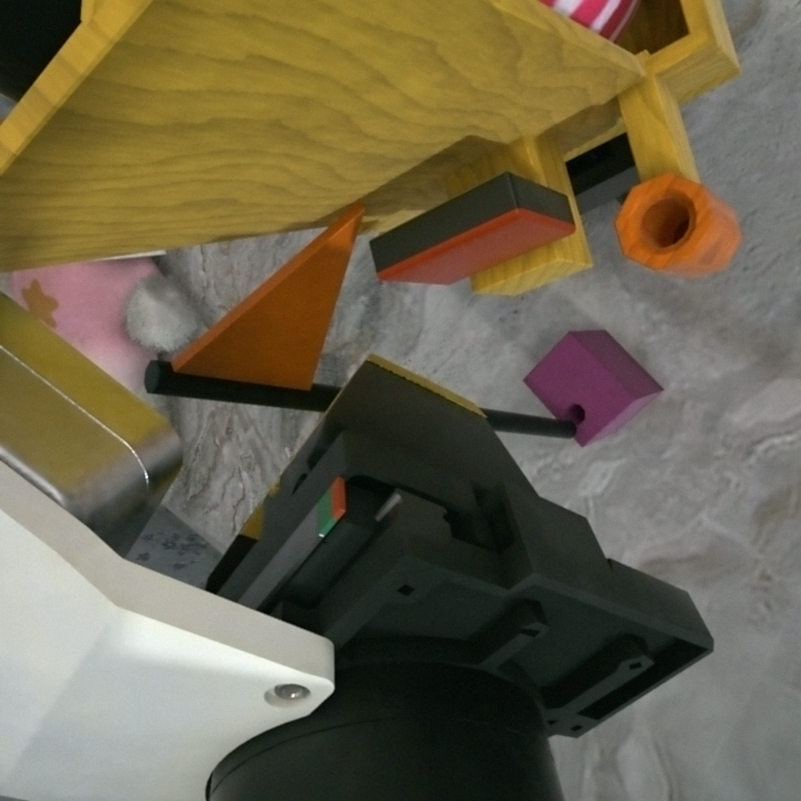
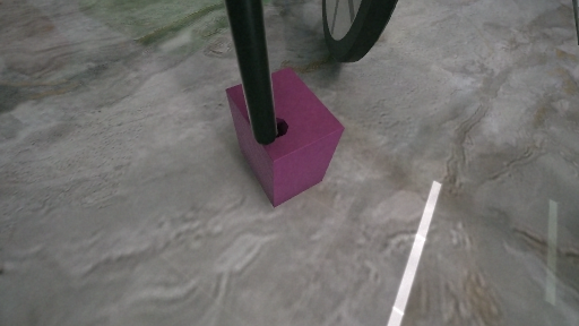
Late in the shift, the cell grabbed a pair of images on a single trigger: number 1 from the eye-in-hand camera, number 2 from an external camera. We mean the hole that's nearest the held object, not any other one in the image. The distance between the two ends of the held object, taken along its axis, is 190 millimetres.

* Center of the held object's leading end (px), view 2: (266, 139)
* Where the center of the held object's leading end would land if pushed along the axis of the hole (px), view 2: (266, 140)
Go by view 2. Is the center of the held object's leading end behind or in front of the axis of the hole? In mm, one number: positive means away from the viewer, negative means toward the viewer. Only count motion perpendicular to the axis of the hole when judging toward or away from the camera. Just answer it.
-6.3
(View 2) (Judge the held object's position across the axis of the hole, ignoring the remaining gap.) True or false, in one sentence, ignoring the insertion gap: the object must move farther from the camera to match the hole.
True, it must move farther from the camera.
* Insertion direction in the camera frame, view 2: [-0.06, 0.50, 0.86]
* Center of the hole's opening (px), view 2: (275, 127)
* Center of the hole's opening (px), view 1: (574, 414)
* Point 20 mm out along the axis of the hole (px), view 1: (557, 420)
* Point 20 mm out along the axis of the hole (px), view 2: (275, 83)
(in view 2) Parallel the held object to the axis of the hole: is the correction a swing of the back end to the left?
No
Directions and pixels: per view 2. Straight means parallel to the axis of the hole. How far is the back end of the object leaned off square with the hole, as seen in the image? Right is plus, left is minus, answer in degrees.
-5°
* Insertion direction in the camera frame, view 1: [0.59, -0.10, 0.80]
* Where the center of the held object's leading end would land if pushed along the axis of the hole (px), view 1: (571, 429)
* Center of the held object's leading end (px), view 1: (570, 430)
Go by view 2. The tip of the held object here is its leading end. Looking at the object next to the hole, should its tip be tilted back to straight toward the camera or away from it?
Its tip should be tilted back away from the camera.
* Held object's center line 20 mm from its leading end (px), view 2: (257, 86)
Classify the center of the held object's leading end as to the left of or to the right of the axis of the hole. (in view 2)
Left
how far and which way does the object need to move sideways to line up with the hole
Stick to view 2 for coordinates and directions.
3.5 mm right
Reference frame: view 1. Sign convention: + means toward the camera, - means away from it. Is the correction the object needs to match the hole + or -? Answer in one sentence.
The correction is +.
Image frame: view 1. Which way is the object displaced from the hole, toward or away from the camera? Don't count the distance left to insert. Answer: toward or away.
away
